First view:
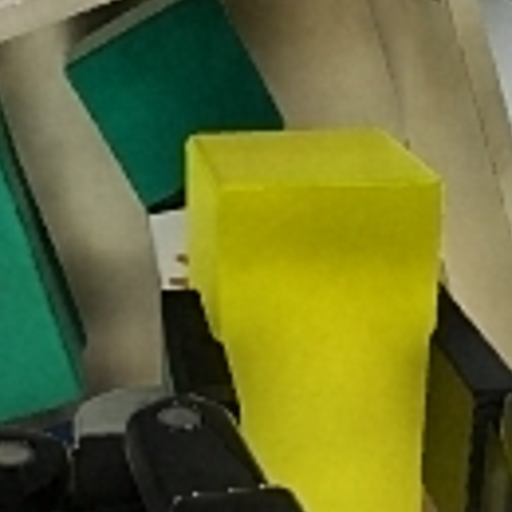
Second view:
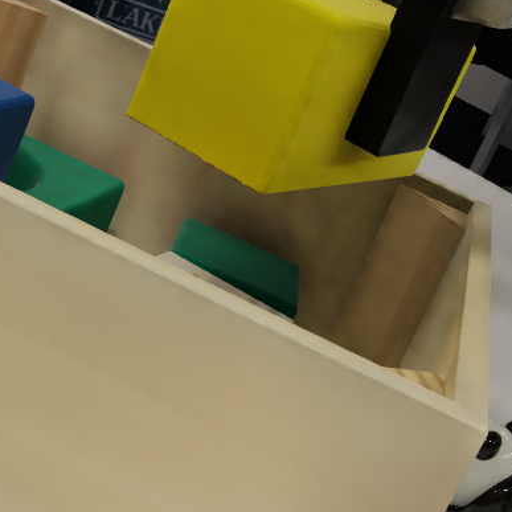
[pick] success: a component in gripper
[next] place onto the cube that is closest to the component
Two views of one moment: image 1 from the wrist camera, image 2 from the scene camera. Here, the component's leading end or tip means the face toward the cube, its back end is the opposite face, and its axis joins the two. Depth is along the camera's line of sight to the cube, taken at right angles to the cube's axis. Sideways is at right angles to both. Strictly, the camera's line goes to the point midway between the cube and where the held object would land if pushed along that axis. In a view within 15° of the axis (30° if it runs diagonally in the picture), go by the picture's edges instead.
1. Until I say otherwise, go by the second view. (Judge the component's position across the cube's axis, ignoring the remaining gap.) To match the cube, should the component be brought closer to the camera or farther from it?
Closer

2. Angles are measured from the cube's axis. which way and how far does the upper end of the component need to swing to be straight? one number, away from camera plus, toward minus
+2°

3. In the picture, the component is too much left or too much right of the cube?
Too much right

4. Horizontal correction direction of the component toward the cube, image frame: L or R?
L
